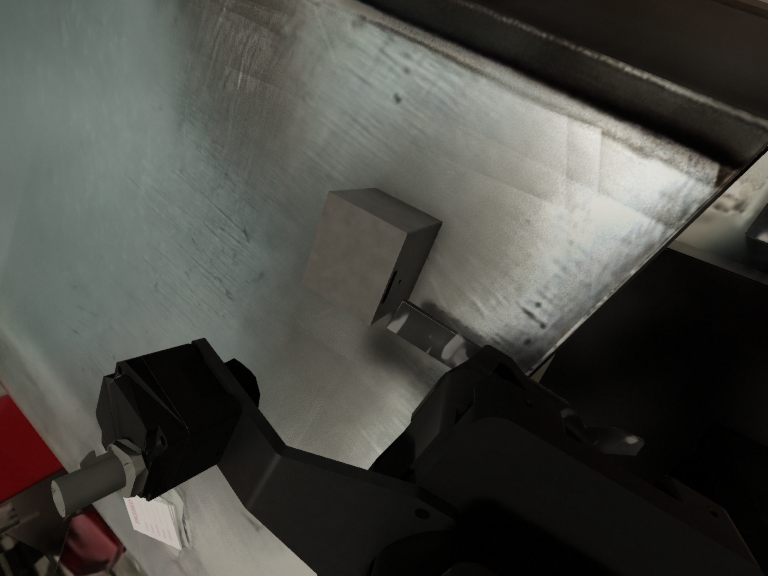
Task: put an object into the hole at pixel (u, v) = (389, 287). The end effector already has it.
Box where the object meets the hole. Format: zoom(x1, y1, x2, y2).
zoom(370, 250, 530, 410)
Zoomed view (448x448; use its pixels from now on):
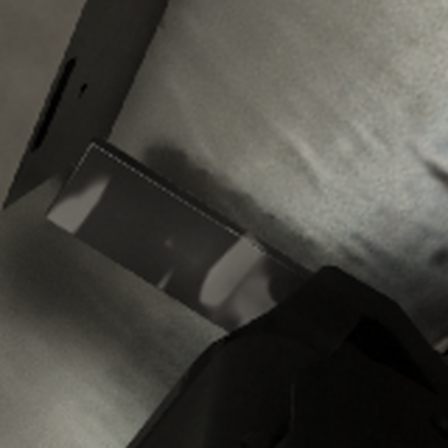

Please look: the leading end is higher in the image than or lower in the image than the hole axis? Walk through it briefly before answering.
Leading end at x=68, y=175, hole at x=53, y=105
Gap along the axis ≈ 7.6 mm
Pushed straight in, it lands at x=32, y=153
Its miss has a component of 51.8 px toward the bottom of the picture
Scale that way ≈ 5.8 px/mm
Offset = 51.8 / 5.8 = 8.9 mm
=> Lower

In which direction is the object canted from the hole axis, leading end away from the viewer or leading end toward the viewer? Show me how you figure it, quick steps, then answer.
If it were straight, the object would be seen about 75° from end-on
It's seen about 90° from end-on
Its rear end leans 90 - 75 = 15° away from the viewer, so its leading end points toward the viewer
=> Toward

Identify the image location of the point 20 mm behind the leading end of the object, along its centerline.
x=167, y=238

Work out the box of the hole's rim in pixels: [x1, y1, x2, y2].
[29, 55, 78, 154]

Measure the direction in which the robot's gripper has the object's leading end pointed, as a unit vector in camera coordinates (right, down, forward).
[-0.85, -0.53, 0.05]

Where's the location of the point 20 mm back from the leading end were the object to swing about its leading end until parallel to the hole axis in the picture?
x=167, y=236
